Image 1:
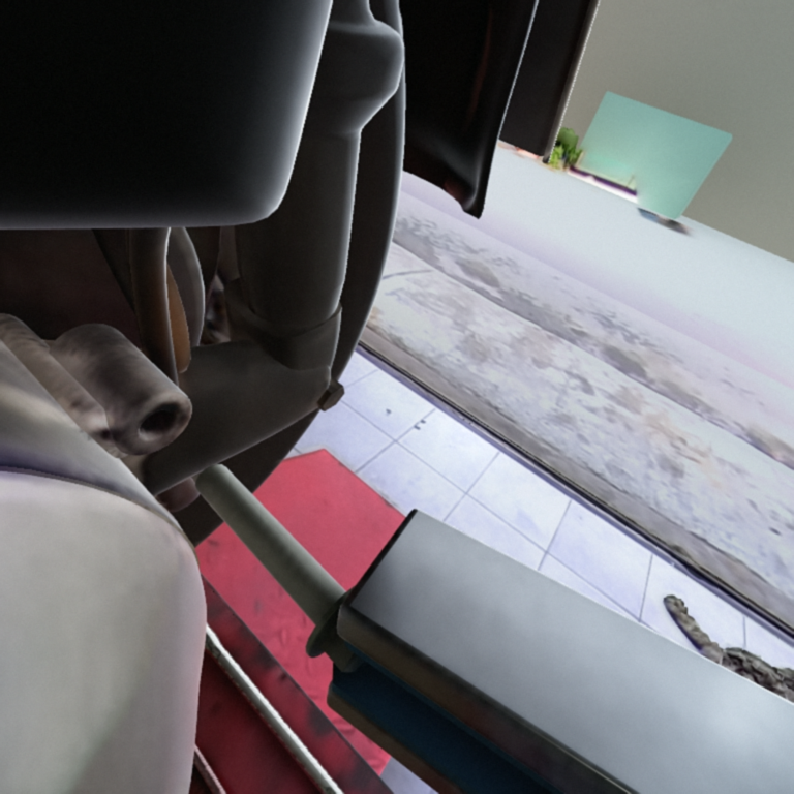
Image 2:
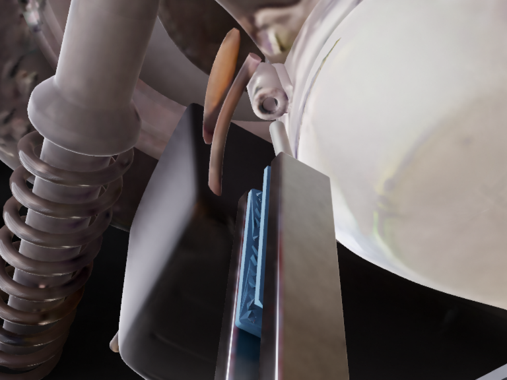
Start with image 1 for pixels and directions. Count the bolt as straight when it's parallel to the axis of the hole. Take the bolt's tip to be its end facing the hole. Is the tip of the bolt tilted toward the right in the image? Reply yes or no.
yes

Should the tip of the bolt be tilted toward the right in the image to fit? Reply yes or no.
no

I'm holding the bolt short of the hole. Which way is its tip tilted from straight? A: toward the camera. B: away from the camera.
B
